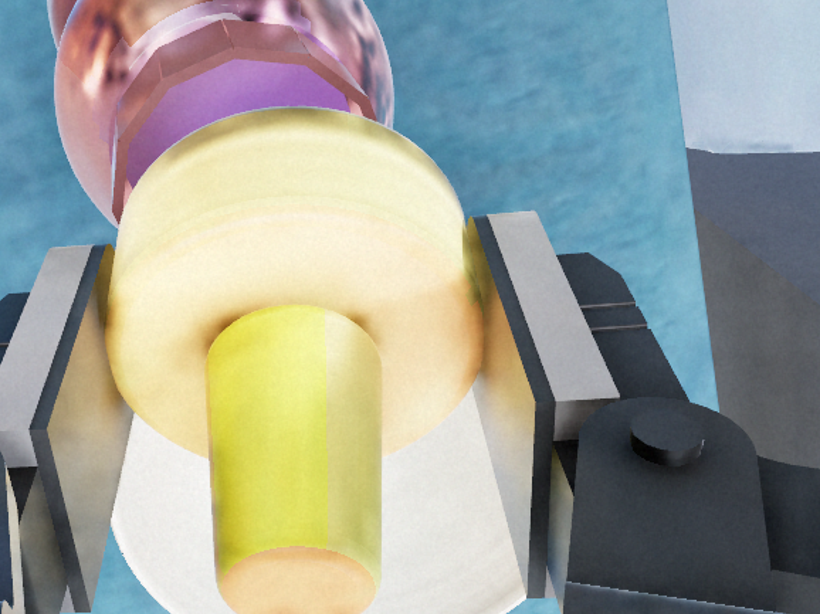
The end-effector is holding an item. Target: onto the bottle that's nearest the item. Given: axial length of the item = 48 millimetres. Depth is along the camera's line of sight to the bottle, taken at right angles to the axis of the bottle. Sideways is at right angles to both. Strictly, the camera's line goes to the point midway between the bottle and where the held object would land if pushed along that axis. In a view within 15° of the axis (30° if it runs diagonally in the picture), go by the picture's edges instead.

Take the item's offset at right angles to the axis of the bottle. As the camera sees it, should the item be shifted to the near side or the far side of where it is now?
the near side
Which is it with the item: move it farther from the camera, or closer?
Move it closer to the camera, 5.4 mm.
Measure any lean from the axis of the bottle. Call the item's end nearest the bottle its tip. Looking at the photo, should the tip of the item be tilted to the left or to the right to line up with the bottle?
To the left.
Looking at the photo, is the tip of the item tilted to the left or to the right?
To the right.
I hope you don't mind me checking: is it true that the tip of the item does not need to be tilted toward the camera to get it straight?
Yes
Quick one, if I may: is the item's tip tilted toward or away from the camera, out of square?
Toward
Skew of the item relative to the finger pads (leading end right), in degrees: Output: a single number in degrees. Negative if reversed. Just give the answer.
0.0
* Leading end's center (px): (289, 246)
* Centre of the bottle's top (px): (252, 187)
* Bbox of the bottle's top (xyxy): [113, 48, 389, 312]
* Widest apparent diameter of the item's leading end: 343 px
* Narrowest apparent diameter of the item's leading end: 263 px
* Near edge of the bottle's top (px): (204, 56)
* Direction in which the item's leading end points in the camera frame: [0.05, -0.68, 0.73]
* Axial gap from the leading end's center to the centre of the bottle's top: 8.3 mm
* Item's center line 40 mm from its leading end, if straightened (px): (359, 430)
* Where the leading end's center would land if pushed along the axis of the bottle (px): (279, 220)
